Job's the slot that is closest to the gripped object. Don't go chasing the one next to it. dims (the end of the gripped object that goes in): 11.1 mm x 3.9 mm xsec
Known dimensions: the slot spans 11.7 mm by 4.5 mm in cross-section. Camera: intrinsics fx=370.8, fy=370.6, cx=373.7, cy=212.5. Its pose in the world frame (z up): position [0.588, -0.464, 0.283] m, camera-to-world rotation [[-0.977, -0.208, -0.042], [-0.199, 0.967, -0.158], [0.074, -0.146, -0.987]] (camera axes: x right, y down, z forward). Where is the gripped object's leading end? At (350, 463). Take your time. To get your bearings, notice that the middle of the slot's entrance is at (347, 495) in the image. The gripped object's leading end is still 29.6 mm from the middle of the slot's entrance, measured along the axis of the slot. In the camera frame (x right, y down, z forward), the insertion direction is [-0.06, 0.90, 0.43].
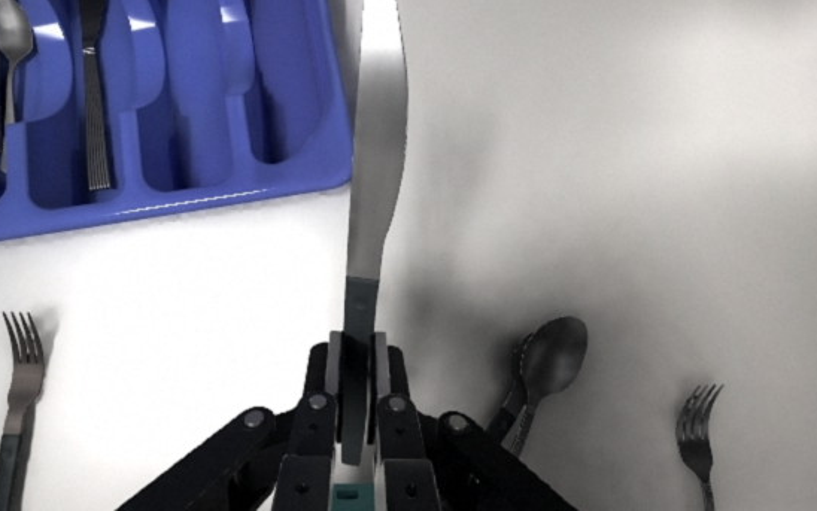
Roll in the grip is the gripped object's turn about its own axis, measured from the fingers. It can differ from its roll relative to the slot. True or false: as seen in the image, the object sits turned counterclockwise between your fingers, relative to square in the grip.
False

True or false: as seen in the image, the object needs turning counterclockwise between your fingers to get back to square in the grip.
True

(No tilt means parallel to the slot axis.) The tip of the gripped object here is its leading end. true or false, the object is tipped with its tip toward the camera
true

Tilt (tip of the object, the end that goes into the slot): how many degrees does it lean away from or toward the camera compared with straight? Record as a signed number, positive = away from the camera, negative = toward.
-2°

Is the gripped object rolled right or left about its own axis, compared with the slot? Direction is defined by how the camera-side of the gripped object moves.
left

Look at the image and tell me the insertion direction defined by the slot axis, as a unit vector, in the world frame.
[-0.14, 0.82, -0.56]

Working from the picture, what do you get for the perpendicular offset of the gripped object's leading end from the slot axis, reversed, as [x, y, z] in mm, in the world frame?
[0.7, -0.3, -0.6]

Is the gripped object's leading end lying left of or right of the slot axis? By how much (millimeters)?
right, 0.7 mm

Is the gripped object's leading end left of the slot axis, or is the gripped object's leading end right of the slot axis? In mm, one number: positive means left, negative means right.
-0.7

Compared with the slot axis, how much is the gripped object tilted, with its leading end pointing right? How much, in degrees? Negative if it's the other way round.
0

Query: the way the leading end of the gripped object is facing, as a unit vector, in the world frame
[-0.14, 0.83, -0.53]
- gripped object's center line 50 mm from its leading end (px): (355, 392)
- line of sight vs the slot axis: 27 deg
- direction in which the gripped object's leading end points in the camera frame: [-0.07, 0.91, 0.40]
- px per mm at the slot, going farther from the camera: 2.0
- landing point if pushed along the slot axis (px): (348, 496)
